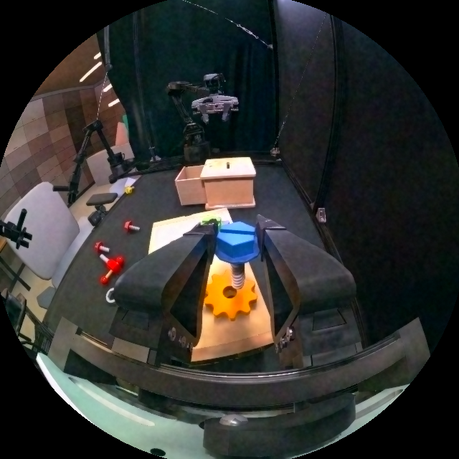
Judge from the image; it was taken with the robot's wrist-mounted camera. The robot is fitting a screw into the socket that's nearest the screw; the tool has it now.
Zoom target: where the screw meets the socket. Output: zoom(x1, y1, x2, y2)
zoom(180, 240, 280, 340)
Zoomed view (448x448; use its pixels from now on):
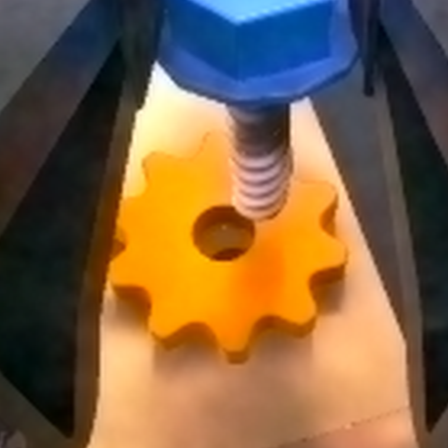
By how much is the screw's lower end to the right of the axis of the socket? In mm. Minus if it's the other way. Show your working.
Leading end at (260, 199), socket at (223, 232)
Gap along the axis ≈ 11.0 mm
Pushed straight in, it lands at (261, 222)
Its miss has a component of 39.1 px right
Scale that way ≈ 4.68 px/mm
Offset = 39.1 / 4.68 = 8.4 mm
=> 8.4
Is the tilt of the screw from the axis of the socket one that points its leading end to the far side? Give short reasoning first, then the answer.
If it were straight, the screw would be seen about 28° from end-on
It's seen about 36° from end-on
Its rear end leans 36 - 28 = 8° to the far side, so its leading end points to the near side
=> no
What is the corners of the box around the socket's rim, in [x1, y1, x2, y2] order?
[191, 205, 255, 261]
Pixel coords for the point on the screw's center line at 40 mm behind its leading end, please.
(257, 56)
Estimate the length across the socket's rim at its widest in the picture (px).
64 px
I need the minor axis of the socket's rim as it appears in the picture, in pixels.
56 px
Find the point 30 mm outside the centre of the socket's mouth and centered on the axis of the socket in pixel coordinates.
(213, 162)
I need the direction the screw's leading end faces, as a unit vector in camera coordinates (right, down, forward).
[0.05, 0.82, 0.57]
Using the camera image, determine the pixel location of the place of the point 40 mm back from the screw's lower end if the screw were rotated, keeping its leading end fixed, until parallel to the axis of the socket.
(256, 82)
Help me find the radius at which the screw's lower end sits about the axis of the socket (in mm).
8.5 mm
